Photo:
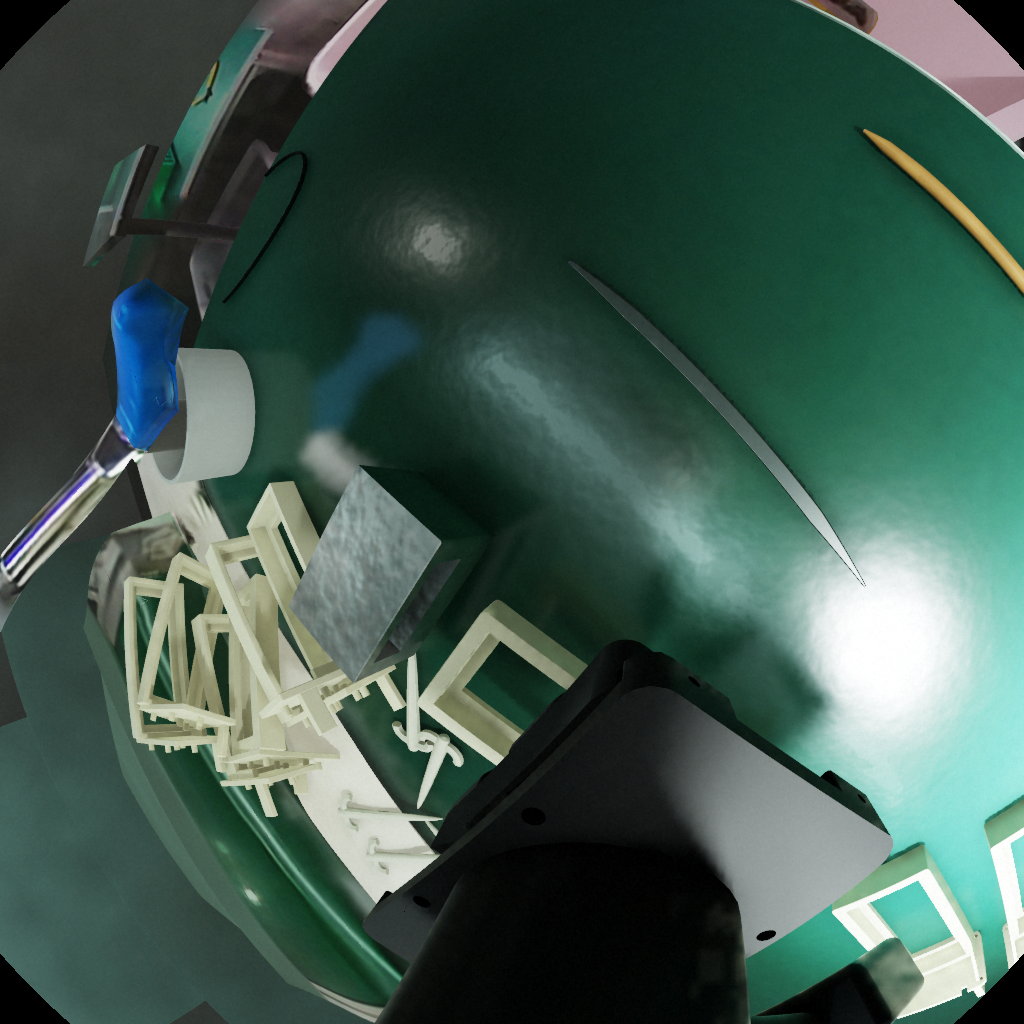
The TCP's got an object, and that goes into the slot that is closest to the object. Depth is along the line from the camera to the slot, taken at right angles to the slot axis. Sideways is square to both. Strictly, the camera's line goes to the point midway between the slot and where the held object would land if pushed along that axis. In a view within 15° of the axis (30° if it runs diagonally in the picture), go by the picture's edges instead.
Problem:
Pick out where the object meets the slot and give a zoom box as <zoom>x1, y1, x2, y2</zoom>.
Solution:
<zoom>350, 520, 610, 780</zoom>
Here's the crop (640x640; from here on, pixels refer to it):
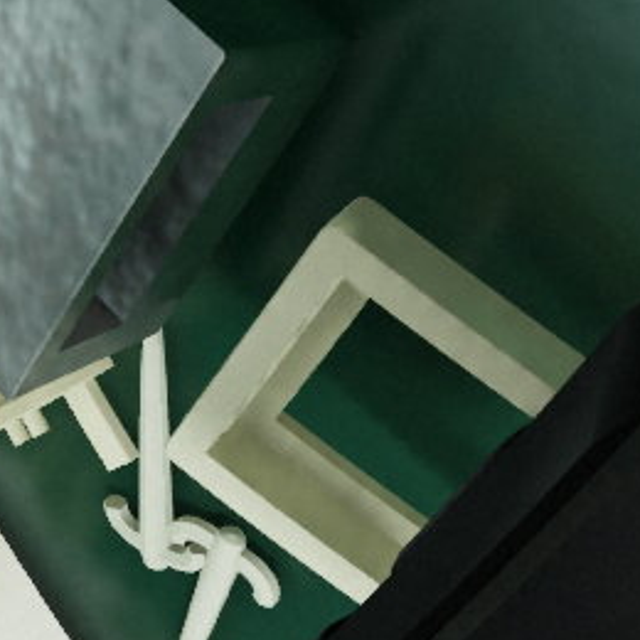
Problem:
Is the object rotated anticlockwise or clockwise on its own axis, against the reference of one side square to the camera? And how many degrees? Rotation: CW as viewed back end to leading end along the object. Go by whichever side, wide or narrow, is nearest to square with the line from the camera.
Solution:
anticlockwise, 30.7°
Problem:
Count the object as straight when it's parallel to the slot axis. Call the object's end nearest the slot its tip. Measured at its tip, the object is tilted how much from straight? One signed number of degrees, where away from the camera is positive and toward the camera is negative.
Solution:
-6.8°
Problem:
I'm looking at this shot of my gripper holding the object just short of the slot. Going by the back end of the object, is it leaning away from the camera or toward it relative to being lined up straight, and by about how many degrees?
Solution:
Away from the camera, 6.8°
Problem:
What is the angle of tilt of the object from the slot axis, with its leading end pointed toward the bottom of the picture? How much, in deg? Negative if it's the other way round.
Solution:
4.8
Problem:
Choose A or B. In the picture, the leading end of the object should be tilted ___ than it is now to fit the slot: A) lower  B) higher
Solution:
B
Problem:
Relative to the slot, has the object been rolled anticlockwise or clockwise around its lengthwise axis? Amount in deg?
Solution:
clockwise, 1.4°
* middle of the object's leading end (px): (257, 325)
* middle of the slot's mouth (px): (161, 228)
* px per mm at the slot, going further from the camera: 1.9
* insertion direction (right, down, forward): [-0.74, -0.60, 0.31]
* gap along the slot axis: 22.5 mm
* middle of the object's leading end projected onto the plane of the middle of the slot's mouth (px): (159, 231)
